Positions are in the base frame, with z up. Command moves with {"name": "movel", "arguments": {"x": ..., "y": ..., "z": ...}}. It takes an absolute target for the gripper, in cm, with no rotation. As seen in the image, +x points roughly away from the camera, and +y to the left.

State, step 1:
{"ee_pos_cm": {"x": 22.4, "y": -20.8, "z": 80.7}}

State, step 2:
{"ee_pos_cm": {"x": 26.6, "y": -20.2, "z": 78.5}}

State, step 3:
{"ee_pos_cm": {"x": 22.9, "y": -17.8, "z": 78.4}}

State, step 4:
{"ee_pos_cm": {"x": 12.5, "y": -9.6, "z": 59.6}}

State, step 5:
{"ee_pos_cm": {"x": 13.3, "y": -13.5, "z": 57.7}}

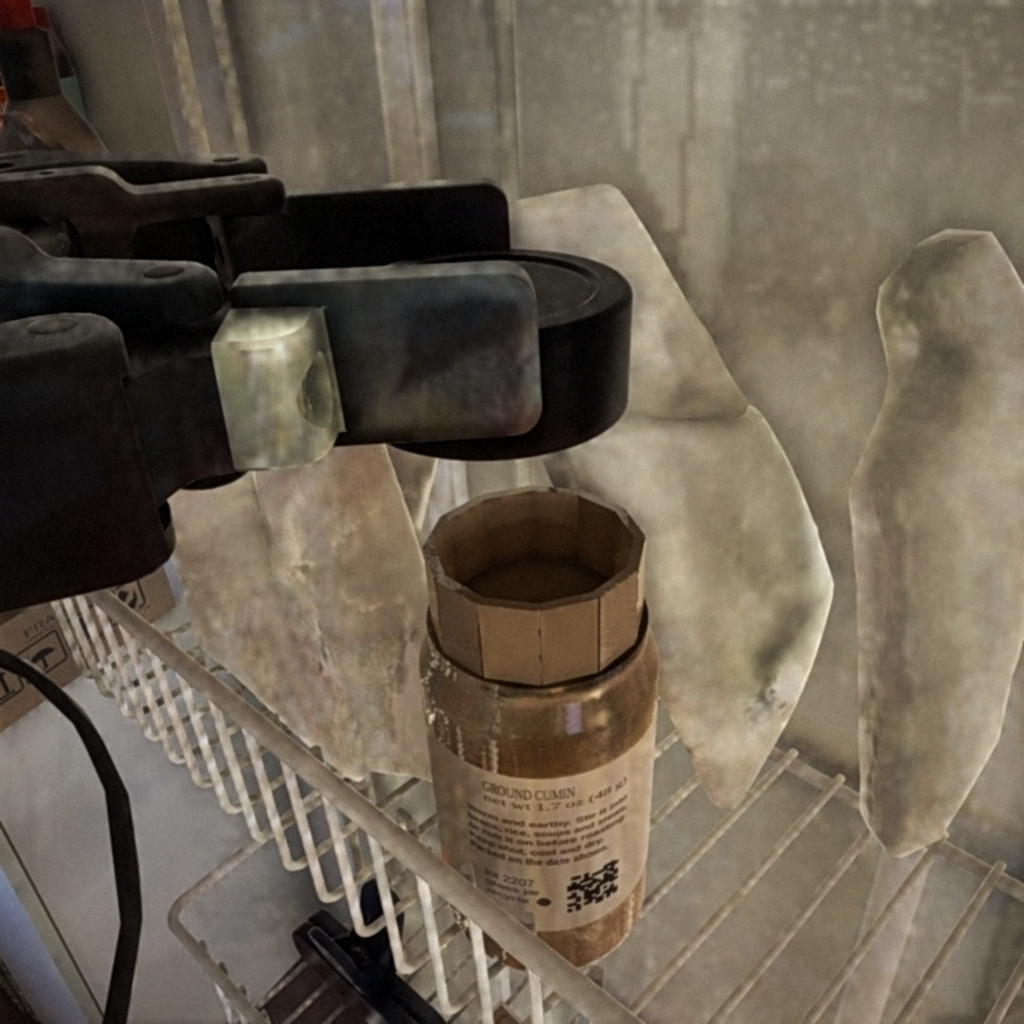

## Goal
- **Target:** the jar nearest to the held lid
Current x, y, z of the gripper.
{"x": 13.3, "y": -13.5, "z": 57.7}
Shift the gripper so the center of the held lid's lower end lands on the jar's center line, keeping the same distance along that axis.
{"name": "movel", "arguments": {"x": 13.1, "y": -14.1, "z": 57.7}}
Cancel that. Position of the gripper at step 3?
{"x": 22.9, "y": -17.8, "z": 78.4}
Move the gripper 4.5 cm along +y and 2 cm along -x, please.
{"name": "movel", "arguments": {"x": 11.3, "y": -9.0, "z": 57.7}}
